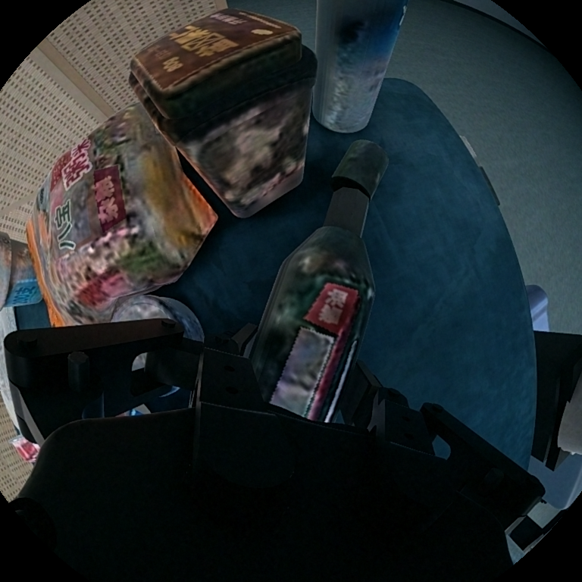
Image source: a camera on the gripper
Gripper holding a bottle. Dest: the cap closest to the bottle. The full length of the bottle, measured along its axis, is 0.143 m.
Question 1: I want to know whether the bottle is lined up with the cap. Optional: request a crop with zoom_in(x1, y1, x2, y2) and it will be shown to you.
zoom_in(210, 130, 400, 320)
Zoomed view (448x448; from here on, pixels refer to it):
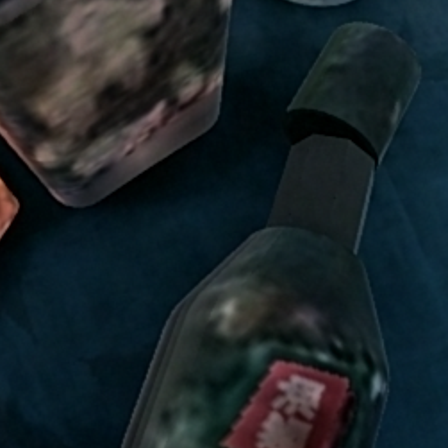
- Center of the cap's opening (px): (329, 143)
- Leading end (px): (333, 162)
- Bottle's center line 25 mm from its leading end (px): (309, 246)
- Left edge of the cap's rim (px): (287, 121)
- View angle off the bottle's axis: 53°
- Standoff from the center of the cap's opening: 5 mm
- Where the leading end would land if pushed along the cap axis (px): (341, 147)
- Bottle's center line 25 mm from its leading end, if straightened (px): (289, 244)
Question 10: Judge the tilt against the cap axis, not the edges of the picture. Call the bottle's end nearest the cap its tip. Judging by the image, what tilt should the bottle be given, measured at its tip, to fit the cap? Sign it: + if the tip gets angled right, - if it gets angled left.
10°
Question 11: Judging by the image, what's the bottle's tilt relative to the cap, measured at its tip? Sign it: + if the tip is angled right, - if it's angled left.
-10°
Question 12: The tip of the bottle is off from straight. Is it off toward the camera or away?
away
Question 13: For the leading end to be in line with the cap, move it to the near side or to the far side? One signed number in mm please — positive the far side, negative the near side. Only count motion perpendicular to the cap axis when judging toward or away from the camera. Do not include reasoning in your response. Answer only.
2
